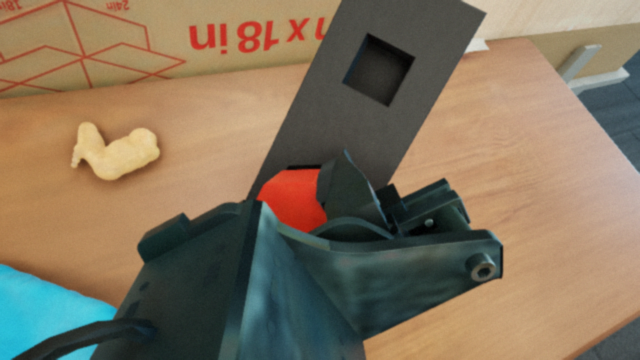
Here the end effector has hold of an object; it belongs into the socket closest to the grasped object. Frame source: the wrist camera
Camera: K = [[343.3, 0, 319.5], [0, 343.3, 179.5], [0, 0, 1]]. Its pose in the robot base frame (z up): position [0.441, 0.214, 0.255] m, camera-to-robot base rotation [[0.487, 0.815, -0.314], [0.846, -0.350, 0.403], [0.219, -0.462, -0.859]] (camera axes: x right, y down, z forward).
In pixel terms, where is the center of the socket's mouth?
(309, 198)

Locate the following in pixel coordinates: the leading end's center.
(304, 204)

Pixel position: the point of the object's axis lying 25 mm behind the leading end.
(293, 223)

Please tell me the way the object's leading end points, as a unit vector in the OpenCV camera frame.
[0.11, -0.20, 0.97]

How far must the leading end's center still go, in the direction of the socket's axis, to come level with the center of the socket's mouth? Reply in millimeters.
11.3 mm

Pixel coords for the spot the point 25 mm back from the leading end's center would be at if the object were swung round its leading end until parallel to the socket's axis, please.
(290, 220)

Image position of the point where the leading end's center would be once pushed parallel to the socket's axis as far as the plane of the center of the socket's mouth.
(310, 198)

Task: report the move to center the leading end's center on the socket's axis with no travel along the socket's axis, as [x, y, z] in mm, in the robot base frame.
[-0.1, 0.0, 0.1]

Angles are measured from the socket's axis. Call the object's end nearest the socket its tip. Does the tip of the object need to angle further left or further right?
Further right

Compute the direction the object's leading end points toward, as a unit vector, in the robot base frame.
[-0.41, 0.56, -0.72]

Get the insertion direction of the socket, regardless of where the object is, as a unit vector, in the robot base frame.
[-0.35, 0.59, -0.73]
